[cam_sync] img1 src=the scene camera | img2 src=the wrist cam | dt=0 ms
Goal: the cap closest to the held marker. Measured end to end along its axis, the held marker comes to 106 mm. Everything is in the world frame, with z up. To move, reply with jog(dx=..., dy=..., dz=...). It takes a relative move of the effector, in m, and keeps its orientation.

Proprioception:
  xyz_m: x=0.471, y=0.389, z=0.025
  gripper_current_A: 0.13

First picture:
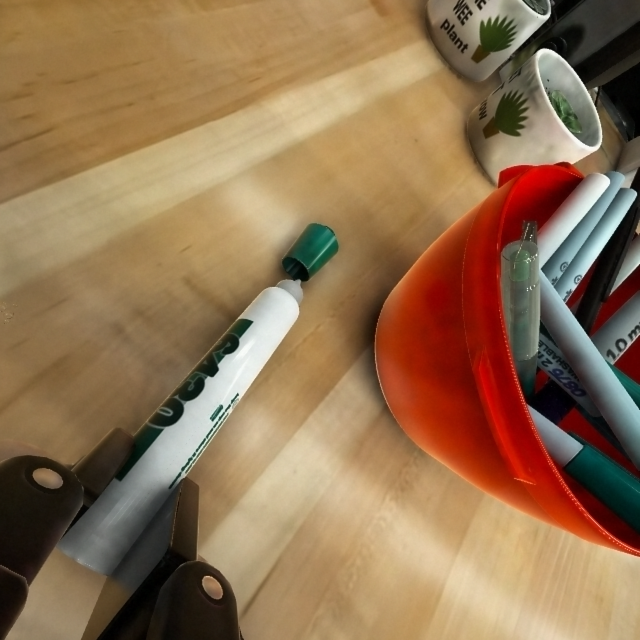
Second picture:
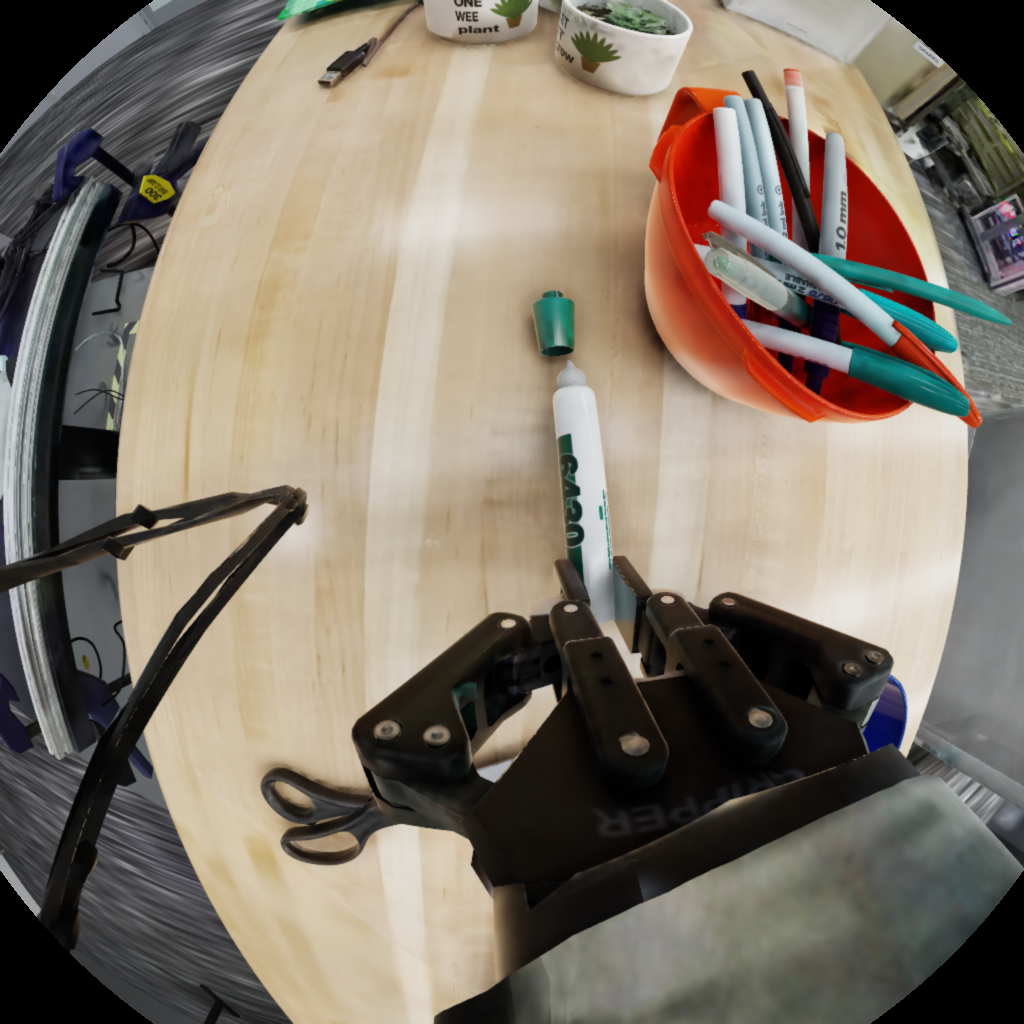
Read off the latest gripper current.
0.13 A
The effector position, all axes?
x=0.471, y=0.389, z=0.025
